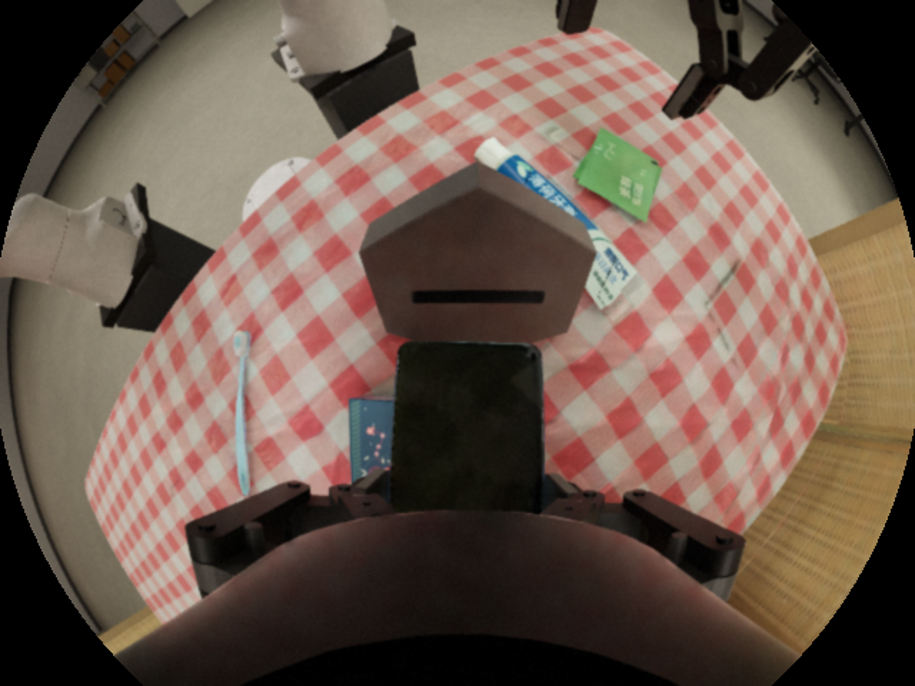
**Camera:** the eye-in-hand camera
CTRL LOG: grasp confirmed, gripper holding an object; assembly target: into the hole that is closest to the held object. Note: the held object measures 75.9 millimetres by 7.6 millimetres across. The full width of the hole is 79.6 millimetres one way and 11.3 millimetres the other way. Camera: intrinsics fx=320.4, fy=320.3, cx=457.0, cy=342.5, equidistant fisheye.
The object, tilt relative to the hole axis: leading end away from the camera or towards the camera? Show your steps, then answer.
If it were straight, the object would be seen about 56° from end-on
It's seen about 68° from end-on
Its back end leans 68 - 56 = 12° away from the camera, so its leading end points towards the camera
Final answer: Towards

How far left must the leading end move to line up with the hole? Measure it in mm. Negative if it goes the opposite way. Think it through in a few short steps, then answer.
Leading end at (469, 343), hole at (478, 296)
Gap along the axis ≈ 32.8 mm
Pushed straight in, it lands at (469, 297)
Its miss has a component of 8.5 px left
Scale that way ≈ 1.7 px/mm
Offset = 8.5 / 1.7 = 5.0 mm
Final answer: -5.0

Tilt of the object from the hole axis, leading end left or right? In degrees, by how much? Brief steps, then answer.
Leading end at (469, 343)
50 mm back along its center line: (467, 439)
If it were straight, that would be at (468, 434)
The difference has a component of 1.2 px left
At about 2.13 px/mm, that's 1.2 / 2.13 = 0.6 mm
Its back end leans asin(0.6 / 50) = 1° that way, so its leading end points right
Final answer: Right, 1 degree

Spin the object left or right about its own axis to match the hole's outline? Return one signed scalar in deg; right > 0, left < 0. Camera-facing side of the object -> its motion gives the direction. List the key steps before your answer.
Across its leading end, its midline runs from (404, 342) to (533, 344)
Matched to the hole, that would run from (404, 342) to (534, 343)
So it's rolled about 1° right
Final answer: -1
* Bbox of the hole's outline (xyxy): [409, 291, 546, 303]
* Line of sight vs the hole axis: 48 degrees
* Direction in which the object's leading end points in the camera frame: [0.03, -0.93, 0.37]
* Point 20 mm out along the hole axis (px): (478, 323)
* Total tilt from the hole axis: 12 degrees
